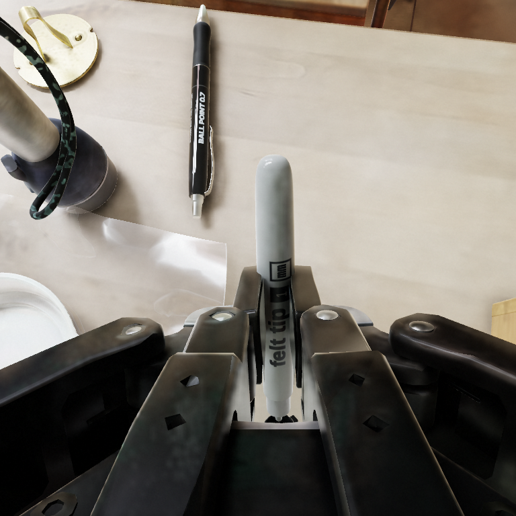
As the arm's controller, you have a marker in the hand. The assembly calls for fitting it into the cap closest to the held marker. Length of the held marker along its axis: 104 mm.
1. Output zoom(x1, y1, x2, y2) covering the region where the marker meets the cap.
zoom(220, 350, 330, 460)
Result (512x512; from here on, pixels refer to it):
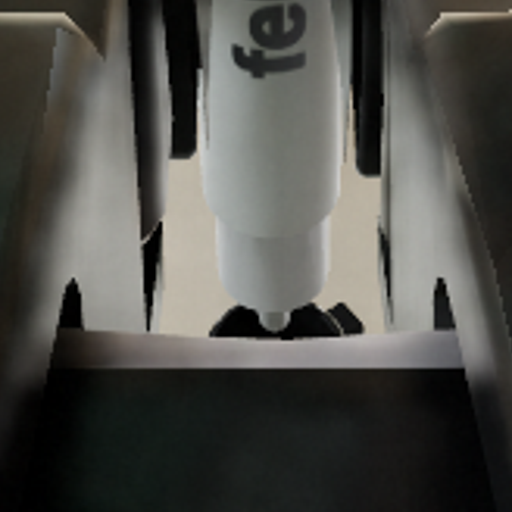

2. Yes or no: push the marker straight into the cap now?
Yes. It's lined up and straight, so guide it straight in.
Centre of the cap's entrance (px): (276, 350)
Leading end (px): (274, 325)
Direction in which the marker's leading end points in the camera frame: [0.04, 0.87, 0.49]
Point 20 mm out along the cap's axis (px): (275, 184)
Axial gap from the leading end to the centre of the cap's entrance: 3.2 mm
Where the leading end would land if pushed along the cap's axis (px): (274, 350)
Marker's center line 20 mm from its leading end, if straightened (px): (272, 155)
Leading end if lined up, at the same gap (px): (276, 324)
